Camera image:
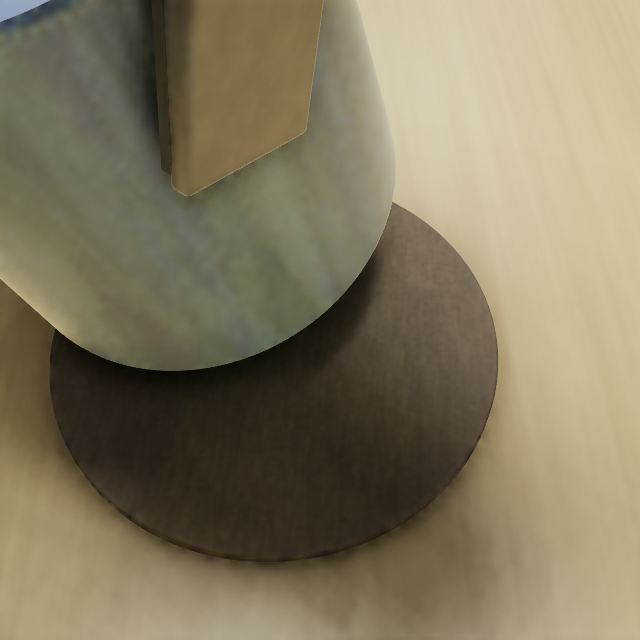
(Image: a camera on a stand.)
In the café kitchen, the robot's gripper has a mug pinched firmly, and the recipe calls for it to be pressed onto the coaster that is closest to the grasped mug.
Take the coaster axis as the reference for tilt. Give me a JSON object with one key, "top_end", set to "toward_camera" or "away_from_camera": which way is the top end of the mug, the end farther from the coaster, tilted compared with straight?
{"top_end": "toward_camera"}
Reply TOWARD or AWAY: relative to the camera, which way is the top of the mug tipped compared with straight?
TOWARD
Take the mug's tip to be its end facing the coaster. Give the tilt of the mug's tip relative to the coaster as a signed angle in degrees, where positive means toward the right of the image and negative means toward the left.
+12°
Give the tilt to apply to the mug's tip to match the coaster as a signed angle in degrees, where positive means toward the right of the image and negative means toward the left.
-12°
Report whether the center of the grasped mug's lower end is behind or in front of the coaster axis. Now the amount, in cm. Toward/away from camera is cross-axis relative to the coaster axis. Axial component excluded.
Behind, 3.10 cm
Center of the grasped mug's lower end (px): (200, 186)
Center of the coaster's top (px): (274, 337)
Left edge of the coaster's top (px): (46, 368)
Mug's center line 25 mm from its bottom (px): (160, 122)
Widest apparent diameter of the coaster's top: 453 px
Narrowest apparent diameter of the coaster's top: 377 px
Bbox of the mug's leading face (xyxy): [18, 29, 396, 372]
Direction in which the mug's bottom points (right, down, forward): [0.19, 0.37, 0.91]
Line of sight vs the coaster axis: 33°
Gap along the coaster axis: 1.93 cm
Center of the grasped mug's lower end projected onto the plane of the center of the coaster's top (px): (209, 240)
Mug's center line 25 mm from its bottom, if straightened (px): (185, 101)
